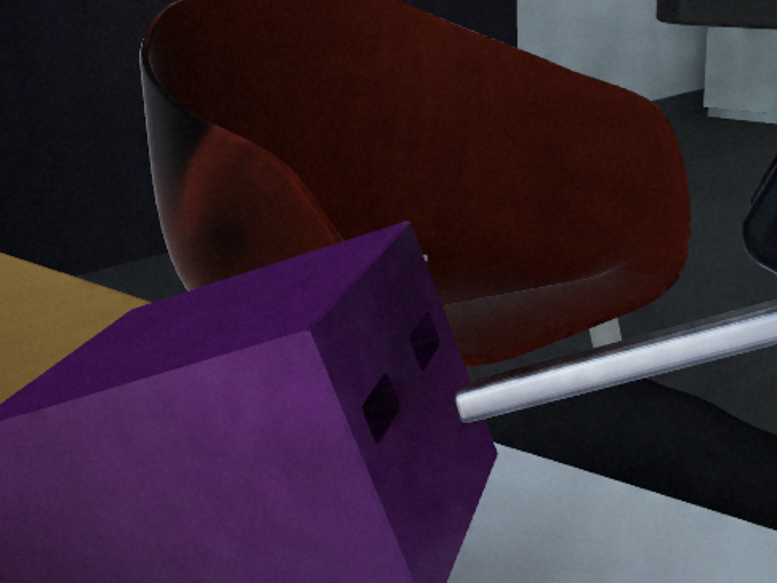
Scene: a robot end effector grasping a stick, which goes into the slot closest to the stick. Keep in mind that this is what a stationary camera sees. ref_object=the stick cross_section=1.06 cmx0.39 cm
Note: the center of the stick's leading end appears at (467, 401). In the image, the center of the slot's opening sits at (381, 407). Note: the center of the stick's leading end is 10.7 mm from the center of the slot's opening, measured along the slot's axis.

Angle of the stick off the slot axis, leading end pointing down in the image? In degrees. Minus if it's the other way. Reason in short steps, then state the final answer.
Leading end at (467, 401)
30 mm back along its center line: (712, 338)
If it were straight, that would be at (712, 337)
The difference has a component of 0.9 px down in the image
At about 8.86 px/mm, that's 0.9 / 8.86 = 0.1 mm
Its rear end leans asin(0.1 / 30) = 0° that way
Answer: 0
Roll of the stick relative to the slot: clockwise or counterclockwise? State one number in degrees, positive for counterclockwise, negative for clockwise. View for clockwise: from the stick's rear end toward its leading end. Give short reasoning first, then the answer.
Across its leading end, its midline runs from (462, 386) to (471, 417)
Matched to the slot, that would run from (461, 387) to (472, 415)
So it's rolled about 13° clockwise
Answer: -13
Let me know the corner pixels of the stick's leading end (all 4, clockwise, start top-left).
(450, 394), (474, 379), (483, 408), (459, 426)
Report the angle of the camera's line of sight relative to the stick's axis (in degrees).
72°
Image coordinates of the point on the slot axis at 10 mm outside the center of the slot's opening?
(456, 387)
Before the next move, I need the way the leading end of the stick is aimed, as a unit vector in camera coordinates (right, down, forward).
[-0.91, 0.24, 0.33]
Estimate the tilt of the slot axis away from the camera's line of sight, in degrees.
68°
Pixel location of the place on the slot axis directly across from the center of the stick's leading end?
(461, 385)
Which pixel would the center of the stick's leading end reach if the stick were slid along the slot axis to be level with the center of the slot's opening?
(387, 422)
